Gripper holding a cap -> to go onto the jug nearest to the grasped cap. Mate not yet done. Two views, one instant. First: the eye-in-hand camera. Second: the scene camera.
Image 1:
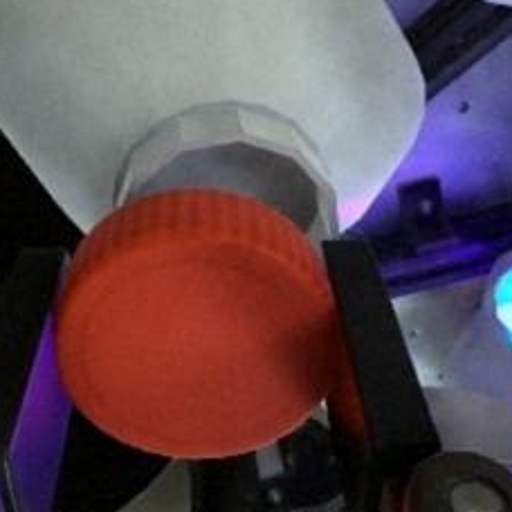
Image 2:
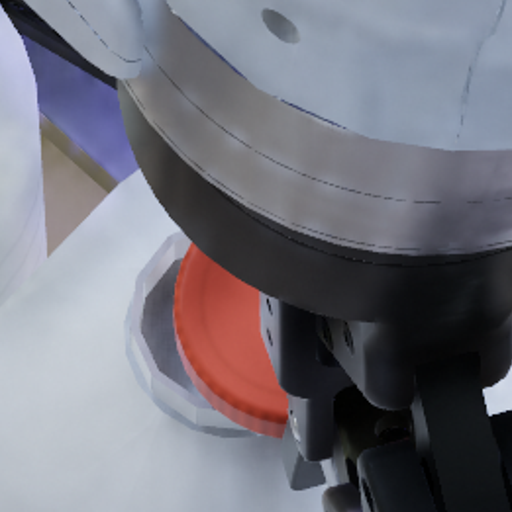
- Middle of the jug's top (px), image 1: (229, 236)
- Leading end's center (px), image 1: (196, 299)
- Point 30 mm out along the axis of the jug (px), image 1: (251, 384)
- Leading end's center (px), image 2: (298, 323)
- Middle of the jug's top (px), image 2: (236, 312)
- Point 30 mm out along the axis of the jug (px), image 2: (238, 252)
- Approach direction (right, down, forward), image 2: [-0.07, 0.30, 0.95]
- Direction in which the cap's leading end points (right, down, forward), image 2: [-0.06, 0.24, 0.97]
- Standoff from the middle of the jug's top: 3.3 mm
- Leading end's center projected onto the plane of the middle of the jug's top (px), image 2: (297, 329)
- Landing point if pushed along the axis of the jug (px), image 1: (195, 285)
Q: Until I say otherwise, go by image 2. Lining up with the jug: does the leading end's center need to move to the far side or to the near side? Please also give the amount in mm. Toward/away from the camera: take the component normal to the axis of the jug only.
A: Far side, 2.3 mm
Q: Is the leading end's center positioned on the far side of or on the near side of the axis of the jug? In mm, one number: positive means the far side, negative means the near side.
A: -2.3
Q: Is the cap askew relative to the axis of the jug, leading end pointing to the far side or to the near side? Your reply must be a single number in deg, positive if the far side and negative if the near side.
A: 3
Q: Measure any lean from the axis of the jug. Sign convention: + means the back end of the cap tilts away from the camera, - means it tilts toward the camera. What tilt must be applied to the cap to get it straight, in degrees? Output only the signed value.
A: +3
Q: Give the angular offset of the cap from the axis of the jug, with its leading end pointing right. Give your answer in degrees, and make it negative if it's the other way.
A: 0
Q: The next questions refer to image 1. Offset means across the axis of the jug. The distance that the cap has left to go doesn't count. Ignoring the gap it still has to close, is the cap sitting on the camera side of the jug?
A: No
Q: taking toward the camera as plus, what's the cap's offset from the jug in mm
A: -8.4 mm
